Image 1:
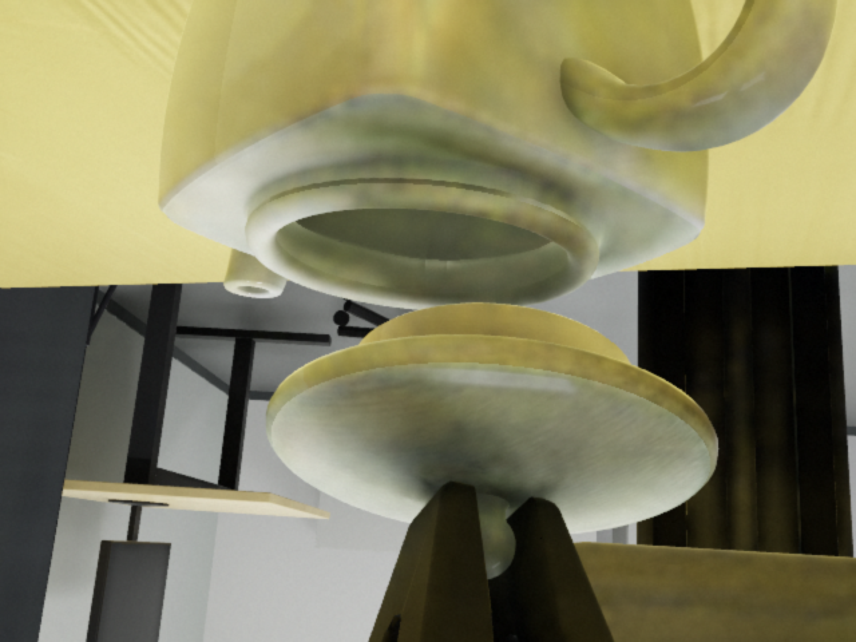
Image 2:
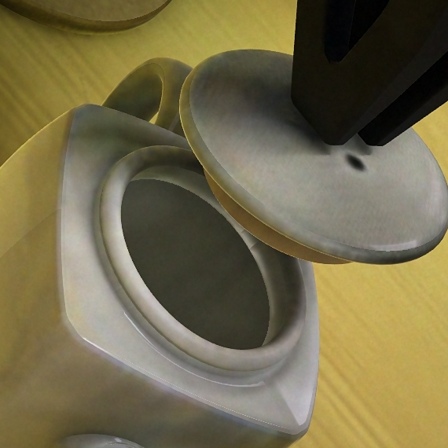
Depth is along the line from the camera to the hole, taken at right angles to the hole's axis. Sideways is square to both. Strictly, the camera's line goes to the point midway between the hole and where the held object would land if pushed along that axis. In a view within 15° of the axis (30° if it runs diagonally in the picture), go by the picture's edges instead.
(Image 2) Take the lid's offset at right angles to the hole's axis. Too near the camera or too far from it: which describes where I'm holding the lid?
Too far from it.
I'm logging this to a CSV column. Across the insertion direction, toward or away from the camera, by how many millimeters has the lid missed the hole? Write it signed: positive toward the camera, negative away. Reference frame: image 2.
-10.5
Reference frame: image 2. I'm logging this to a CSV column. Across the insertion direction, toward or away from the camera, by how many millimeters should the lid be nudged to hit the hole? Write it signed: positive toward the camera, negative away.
10.5
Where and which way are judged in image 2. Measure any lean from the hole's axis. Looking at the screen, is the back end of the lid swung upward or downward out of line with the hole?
upward
